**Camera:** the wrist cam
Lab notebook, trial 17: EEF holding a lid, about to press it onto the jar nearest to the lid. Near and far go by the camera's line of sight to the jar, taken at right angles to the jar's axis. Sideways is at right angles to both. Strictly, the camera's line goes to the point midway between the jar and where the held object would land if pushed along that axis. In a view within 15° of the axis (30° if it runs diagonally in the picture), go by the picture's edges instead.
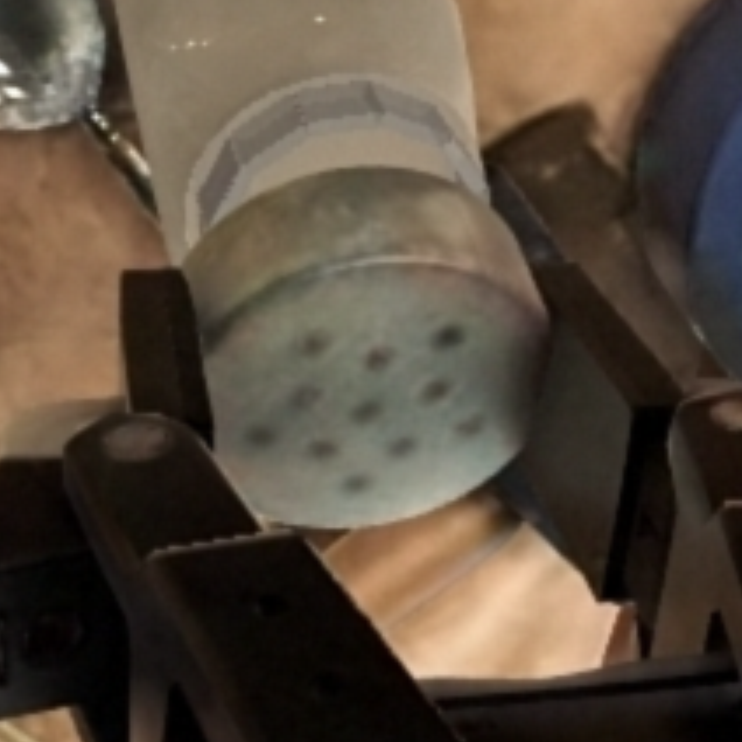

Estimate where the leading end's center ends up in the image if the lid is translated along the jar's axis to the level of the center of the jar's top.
x=320, y=241
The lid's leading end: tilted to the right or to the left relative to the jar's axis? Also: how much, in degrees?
right, 3.2°
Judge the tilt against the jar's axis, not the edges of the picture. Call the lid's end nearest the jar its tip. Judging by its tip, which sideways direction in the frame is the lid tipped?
Right
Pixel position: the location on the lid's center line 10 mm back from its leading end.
x=359, y=369
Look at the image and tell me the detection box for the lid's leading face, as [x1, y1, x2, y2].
[161, 160, 522, 439]
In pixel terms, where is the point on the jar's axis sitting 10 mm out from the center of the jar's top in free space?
x=369, y=291
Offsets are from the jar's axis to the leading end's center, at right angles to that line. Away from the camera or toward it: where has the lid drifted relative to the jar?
Toward it
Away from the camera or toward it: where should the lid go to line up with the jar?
Away from it
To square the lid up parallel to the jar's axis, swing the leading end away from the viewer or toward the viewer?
away
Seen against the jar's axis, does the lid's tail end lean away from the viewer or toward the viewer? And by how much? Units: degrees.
away, 4.3°
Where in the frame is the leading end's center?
x=344, y=309
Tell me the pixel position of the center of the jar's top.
x=351, y=244
